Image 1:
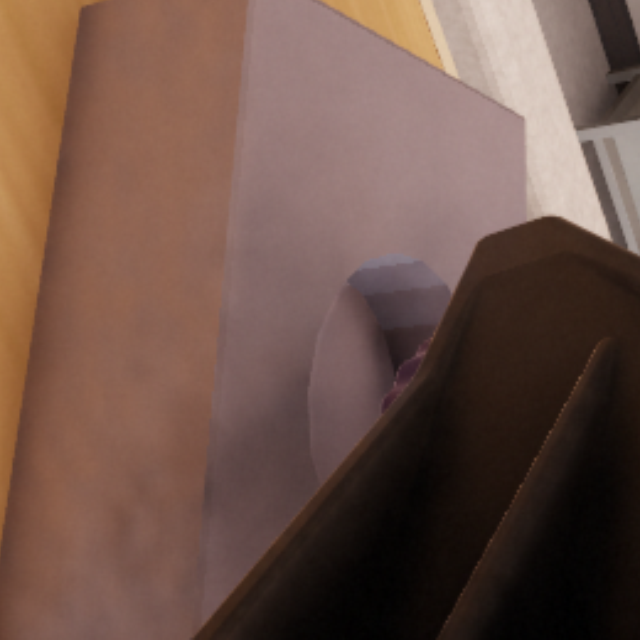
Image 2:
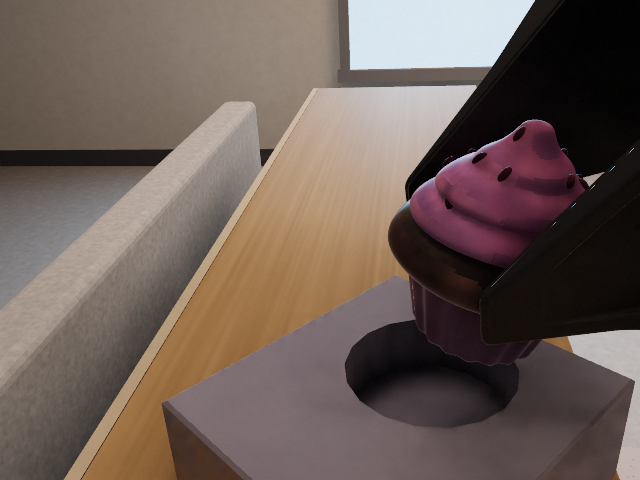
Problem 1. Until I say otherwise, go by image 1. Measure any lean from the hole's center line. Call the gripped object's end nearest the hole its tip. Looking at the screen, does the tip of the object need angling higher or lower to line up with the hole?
Lower
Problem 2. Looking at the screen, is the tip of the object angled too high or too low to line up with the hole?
Too high
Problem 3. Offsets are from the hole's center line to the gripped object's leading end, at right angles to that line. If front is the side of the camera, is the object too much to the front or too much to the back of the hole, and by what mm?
Too much to the front, 8.4 mm.
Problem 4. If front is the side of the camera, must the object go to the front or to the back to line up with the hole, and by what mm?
To the back, 8.4 mm.
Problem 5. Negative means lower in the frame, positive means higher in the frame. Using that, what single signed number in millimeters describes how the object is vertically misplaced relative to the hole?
-6.6 mm
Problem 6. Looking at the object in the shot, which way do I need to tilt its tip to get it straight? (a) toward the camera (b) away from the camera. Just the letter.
a
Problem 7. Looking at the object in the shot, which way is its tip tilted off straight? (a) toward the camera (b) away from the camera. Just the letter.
b
